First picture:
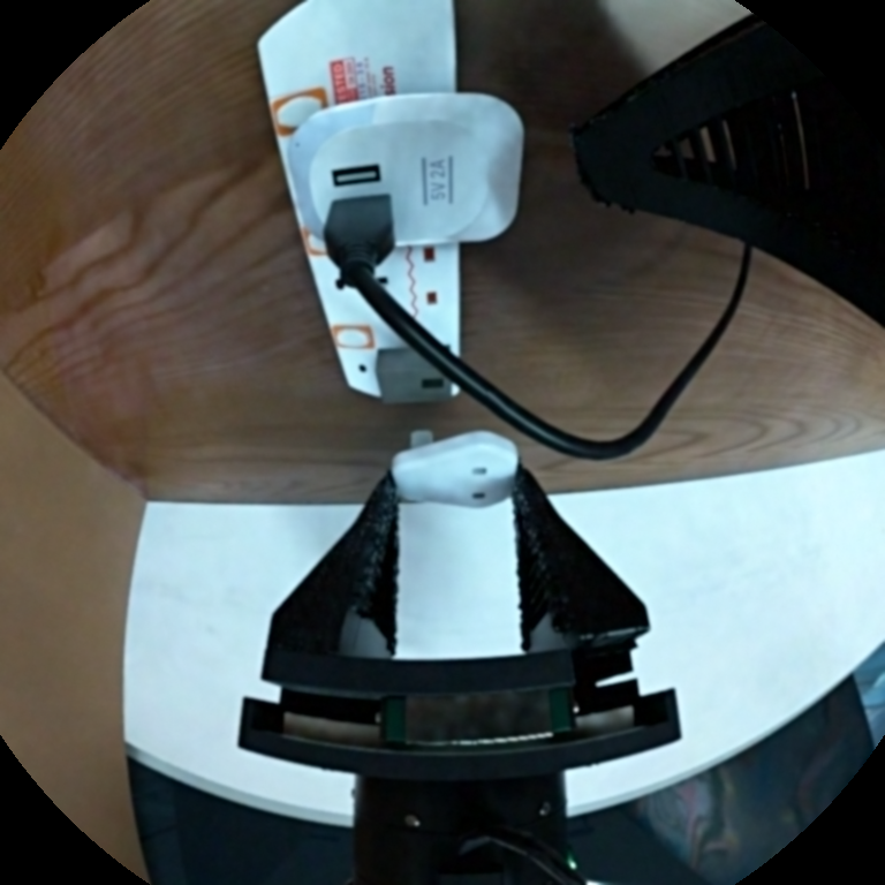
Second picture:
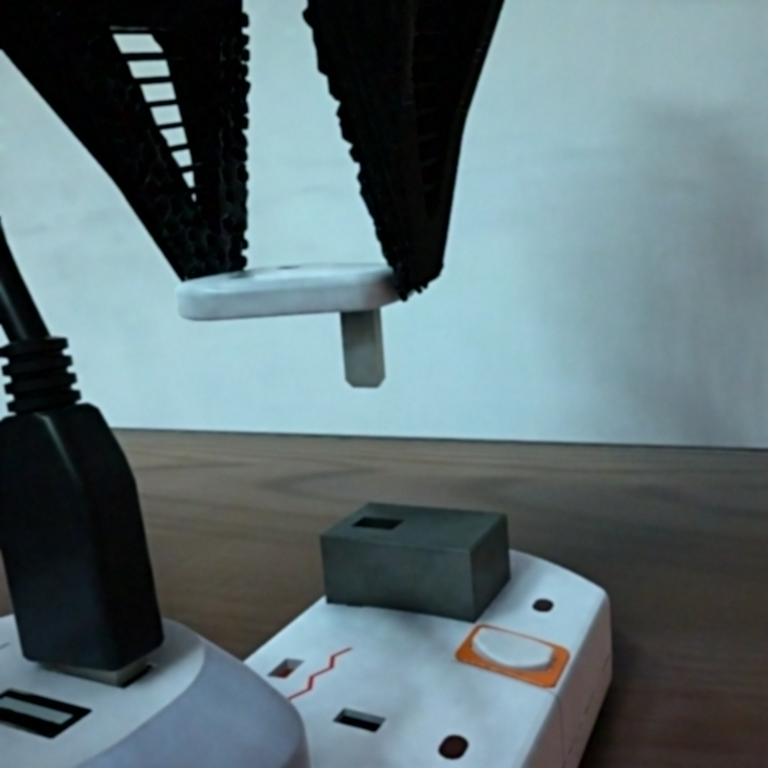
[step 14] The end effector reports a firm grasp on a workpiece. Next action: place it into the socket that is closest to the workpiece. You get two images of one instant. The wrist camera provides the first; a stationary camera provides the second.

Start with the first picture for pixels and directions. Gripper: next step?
Tilt the workpiece's tail end 2 degrees right and 3 degrees farther from the camera, pivoting on its leading end. Turn it 3 degrees clockwise, as seen from its tail end. Move the workpiece 4.8 mm right and 7.7 mm farther from the camera. Then guide it straight in.
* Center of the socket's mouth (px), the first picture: x=432, y=383
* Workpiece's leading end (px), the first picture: x=422, y=432
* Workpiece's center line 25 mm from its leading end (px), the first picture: x=420, y=485
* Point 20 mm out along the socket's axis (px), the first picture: x=433, y=416
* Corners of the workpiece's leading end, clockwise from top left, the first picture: x=412, y=429, x=431, y=429, x=431, y=434, x=413, y=435
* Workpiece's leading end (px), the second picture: x=366, y=387
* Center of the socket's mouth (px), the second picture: x=377, y=523
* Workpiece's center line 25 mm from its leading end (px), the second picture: x=356, y=270
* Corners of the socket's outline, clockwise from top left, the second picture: x=350, y=526, x=364, y=516, x=404, y=520, x=391, y=530
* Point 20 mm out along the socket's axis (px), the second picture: x=370, y=439
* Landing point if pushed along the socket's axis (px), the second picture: x=378, y=536
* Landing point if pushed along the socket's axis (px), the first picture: x=422, y=372
